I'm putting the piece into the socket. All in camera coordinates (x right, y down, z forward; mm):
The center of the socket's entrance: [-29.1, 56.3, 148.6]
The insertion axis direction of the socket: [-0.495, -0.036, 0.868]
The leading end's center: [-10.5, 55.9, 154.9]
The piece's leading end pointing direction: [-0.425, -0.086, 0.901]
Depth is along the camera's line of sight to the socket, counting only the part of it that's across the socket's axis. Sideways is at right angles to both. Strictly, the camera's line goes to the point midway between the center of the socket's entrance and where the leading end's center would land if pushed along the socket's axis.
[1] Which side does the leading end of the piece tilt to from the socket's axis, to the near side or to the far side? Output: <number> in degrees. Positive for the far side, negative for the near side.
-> 1
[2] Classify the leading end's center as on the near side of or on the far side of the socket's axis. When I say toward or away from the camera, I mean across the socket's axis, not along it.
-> Far side
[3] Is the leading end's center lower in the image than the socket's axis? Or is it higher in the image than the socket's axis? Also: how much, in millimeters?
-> Higher, 14 mm
